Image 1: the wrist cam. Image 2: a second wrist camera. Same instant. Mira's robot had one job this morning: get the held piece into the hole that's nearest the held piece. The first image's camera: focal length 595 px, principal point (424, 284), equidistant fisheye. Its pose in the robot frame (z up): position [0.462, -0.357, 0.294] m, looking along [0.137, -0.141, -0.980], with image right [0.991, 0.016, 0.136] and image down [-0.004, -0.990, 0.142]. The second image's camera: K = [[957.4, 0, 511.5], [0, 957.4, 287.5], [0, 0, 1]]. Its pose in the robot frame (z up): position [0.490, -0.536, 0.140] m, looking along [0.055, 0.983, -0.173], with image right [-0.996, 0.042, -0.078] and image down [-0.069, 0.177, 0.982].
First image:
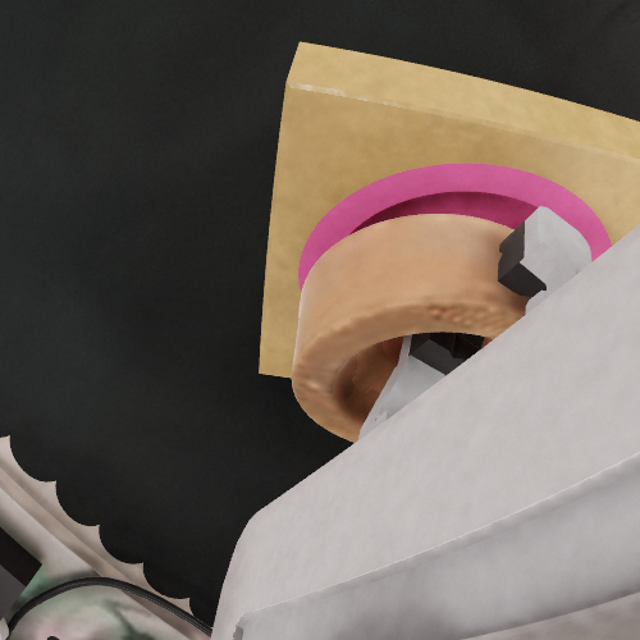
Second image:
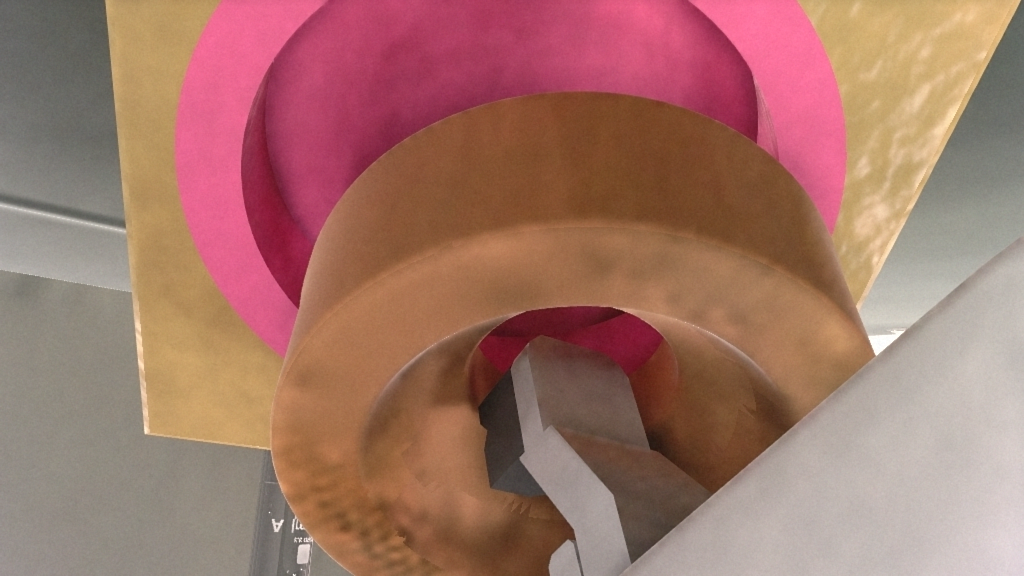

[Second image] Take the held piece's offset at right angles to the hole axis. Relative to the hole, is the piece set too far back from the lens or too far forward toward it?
Too far back from the lens, 9.7 mm.
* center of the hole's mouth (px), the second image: (509, 209)

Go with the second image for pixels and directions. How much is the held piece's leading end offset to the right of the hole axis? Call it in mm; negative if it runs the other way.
9.1

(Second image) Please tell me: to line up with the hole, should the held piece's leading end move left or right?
left
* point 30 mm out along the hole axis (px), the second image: (506, 331)

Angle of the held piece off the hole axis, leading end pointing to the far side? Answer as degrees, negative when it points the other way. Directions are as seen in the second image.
-1.0
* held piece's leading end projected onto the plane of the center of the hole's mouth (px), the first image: (432, 268)
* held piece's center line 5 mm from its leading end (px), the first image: (434, 322)
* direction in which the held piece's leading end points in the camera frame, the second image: [0.01, -0.63, 0.77]
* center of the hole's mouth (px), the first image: (457, 288)
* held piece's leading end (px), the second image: (569, 322)
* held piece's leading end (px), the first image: (433, 309)
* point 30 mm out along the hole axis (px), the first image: (462, 364)
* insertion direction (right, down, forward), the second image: [0.01, -0.62, 0.78]
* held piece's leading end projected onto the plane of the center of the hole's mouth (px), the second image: (565, 257)

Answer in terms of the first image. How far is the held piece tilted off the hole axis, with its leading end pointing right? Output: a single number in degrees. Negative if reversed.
-0.2
